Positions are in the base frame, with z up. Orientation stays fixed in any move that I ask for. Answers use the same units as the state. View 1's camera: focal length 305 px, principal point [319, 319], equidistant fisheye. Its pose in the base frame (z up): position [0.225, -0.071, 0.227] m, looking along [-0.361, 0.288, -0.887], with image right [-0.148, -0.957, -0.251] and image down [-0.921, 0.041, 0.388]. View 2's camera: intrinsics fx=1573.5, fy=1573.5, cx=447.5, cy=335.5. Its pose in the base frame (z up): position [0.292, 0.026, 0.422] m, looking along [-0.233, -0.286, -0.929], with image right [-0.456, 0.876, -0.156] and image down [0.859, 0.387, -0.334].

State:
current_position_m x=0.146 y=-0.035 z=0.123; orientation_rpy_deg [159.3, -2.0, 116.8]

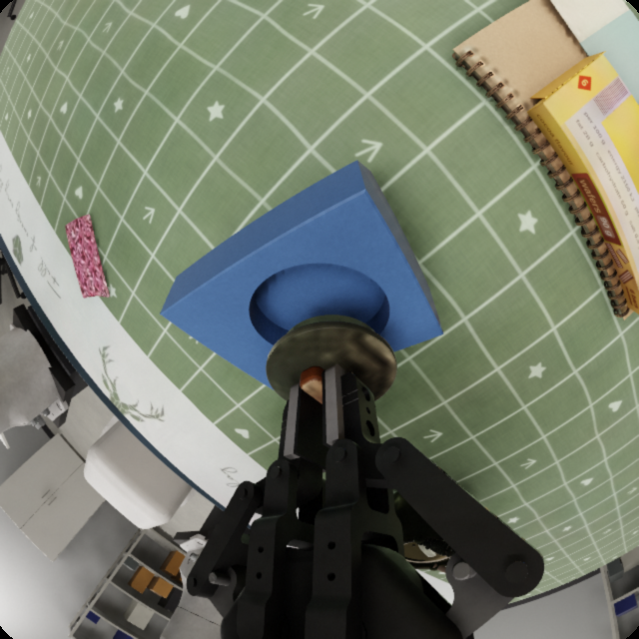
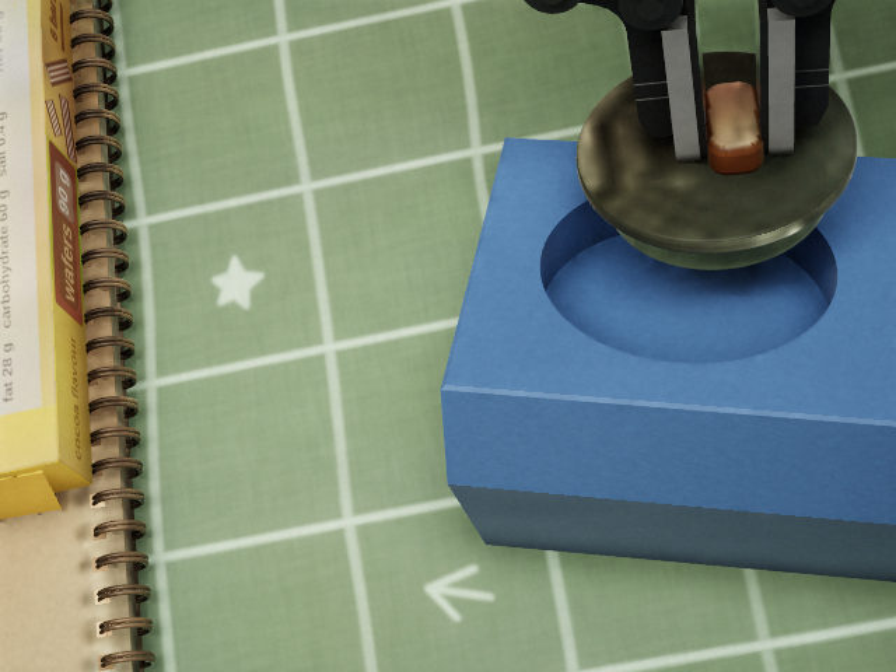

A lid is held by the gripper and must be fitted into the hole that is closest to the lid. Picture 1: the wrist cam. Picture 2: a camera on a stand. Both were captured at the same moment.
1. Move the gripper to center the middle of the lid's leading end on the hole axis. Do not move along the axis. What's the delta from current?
x=0.017 y=0.001 z=0.009
